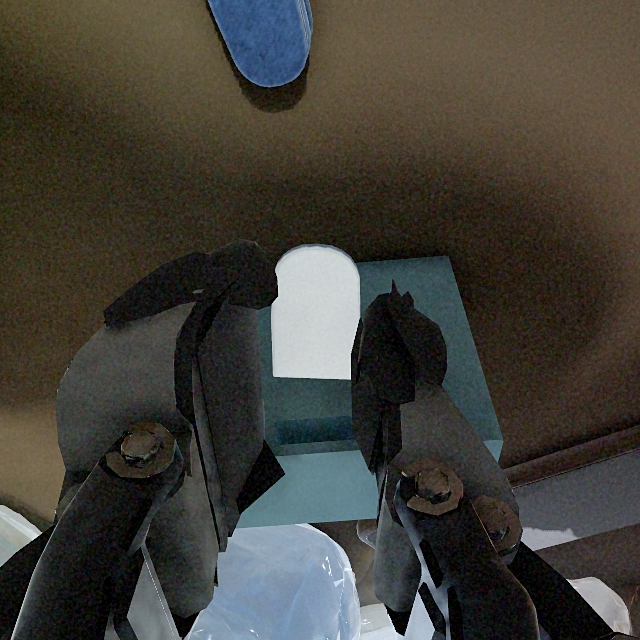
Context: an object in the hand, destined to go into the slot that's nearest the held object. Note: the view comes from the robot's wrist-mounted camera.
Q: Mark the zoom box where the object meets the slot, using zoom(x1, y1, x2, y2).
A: zoom(140, 170, 450, 480)
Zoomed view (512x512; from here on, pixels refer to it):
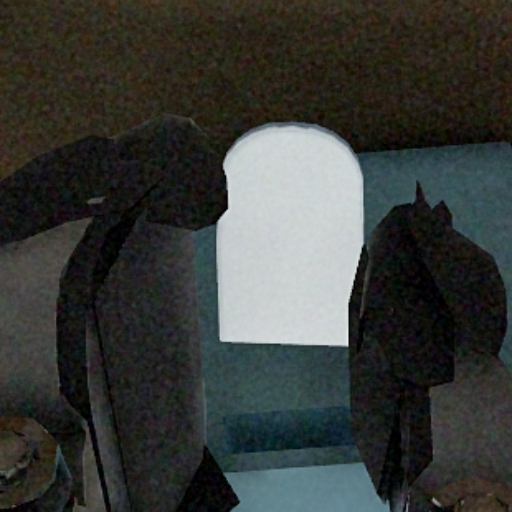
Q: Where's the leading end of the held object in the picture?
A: (288, 340)
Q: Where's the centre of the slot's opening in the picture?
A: (301, 428)
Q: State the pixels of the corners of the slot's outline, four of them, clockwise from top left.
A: (222, 415), (377, 403), (382, 442), (222, 454)
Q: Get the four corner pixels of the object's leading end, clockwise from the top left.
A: (220, 333), (356, 338), (356, 347), (219, 342)
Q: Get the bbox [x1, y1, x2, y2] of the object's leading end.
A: [219, 333, 356, 347]
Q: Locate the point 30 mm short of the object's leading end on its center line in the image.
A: (291, 172)
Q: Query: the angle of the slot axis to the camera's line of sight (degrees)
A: 34°
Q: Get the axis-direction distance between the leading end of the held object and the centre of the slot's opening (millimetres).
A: 23 mm
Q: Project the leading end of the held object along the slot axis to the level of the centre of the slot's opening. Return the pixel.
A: (299, 430)
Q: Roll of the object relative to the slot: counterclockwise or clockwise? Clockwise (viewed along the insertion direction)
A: clockwise
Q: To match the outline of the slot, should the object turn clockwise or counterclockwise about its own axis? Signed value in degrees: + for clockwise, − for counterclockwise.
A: -4
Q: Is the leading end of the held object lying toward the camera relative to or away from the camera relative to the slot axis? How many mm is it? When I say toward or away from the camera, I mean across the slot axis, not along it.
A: 0 mm
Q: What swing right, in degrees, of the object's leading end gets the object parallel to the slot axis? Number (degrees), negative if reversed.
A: +5
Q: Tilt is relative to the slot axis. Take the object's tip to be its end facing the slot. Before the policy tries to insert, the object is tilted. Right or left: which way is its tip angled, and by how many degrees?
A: Left, 5 degrees
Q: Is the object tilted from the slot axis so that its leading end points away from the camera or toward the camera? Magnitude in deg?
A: toward, 4°
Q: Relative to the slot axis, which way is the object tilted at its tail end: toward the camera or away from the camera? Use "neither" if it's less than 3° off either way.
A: away
